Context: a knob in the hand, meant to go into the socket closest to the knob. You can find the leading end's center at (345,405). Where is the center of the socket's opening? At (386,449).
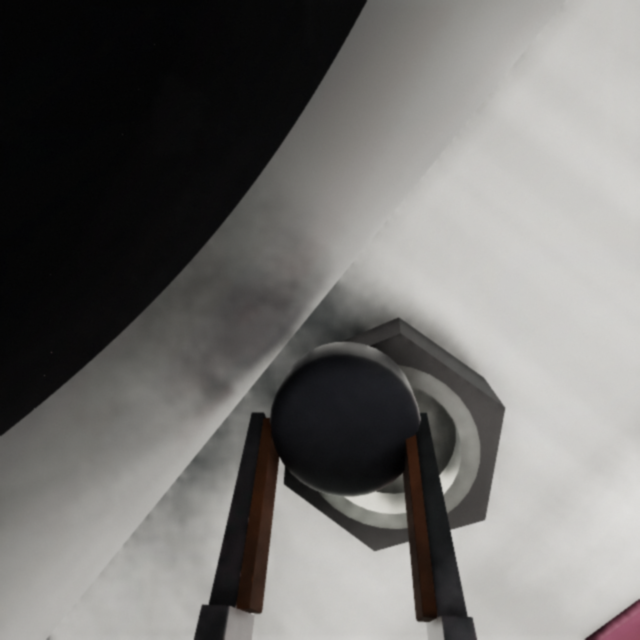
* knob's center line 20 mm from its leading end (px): (343,433)
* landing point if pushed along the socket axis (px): (347,397)
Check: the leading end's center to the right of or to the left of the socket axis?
left
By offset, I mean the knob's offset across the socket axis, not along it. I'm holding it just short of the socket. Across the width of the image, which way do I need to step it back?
To the right.
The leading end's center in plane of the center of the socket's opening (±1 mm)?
no
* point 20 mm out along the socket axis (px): (386,482)
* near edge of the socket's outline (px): (396,381)
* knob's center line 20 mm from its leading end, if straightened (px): (337,433)
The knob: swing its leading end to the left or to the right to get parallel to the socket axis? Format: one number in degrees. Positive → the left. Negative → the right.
-5
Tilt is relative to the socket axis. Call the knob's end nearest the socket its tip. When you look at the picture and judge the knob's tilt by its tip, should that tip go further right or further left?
The tip should go further right.
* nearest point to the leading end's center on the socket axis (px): (386,460)
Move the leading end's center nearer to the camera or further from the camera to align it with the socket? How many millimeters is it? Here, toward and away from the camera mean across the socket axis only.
further, 16.8 mm
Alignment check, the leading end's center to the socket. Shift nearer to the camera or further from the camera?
further
